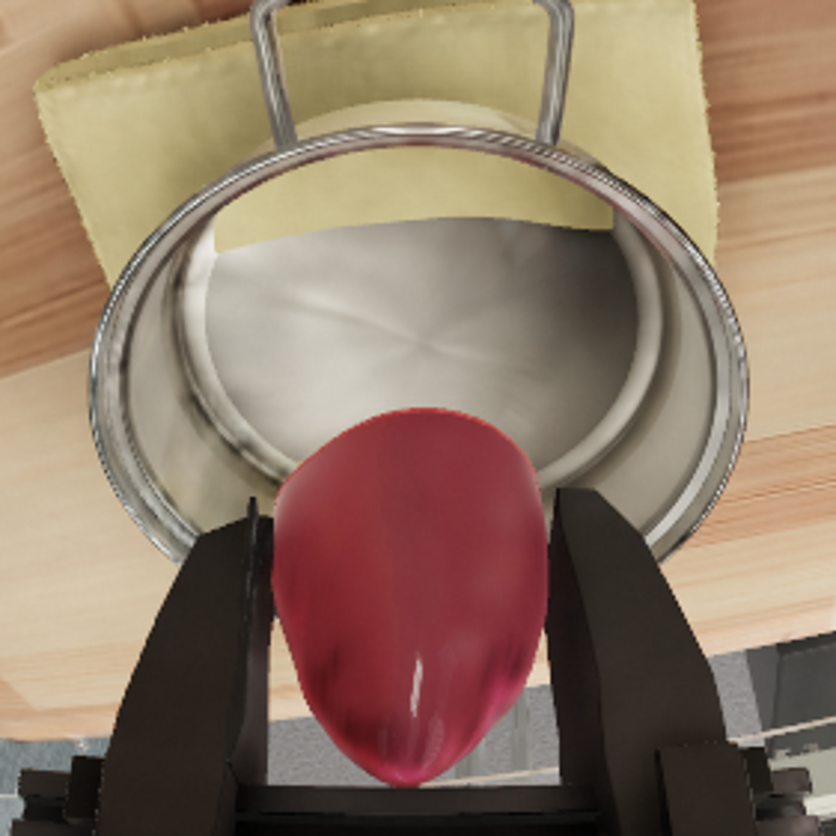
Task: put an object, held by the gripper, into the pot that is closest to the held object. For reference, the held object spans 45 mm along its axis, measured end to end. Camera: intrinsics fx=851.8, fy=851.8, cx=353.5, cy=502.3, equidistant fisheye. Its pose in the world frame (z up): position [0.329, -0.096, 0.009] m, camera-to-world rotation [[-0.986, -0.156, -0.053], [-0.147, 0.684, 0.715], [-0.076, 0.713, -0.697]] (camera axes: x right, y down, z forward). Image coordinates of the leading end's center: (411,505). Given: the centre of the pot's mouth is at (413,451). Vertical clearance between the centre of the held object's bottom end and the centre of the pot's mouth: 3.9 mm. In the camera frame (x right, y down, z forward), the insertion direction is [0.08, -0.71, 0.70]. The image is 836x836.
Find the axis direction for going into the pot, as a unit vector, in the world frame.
[0.00, 0.00, -1.00]

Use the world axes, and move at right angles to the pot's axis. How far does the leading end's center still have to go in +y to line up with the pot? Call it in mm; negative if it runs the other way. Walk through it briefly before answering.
Move right ≈ 0.0 mm, along [-0.99, -0.17, 0.00]
Move away from the camera ≈ -7.5 mm, along [-0.17, 0.99, 0.00]
y: 0.0 × -0.17 + -7.5 × 0.99 = -7.4 mm
So: -7.4

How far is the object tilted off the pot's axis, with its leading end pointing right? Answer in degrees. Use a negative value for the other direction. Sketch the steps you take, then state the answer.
Leading end at (411,505)
30 mm back along its center line: (417,687)
If it were straight, that would be at (404,672)
The difference has a component of 13.8 px right
At about 7.67 px/mm, that's 13.8 / 7.67 = 1.8 mm
Its back end leans asin(1.8 / 30) = 3° that way, so its leading end points left
So: -3

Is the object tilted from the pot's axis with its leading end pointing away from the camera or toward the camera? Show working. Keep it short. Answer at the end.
If it were straight, the object would be seen about 46° from end-on
It's seen about 53° from end-on
Its back end leans 53 - 46 = 7° away from the camera, so its leading end points toward the camera
So: toward

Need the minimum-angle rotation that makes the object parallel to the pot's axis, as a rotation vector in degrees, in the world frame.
[7, 5, 0]

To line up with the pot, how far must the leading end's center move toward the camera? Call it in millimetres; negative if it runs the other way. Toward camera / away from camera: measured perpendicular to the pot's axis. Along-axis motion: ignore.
7.5

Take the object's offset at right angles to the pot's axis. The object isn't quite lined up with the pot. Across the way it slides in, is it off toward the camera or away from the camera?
away
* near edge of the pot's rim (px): (422,133)
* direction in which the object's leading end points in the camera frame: [0.01, -0.80, 0.60]
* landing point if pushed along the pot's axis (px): (412,487)
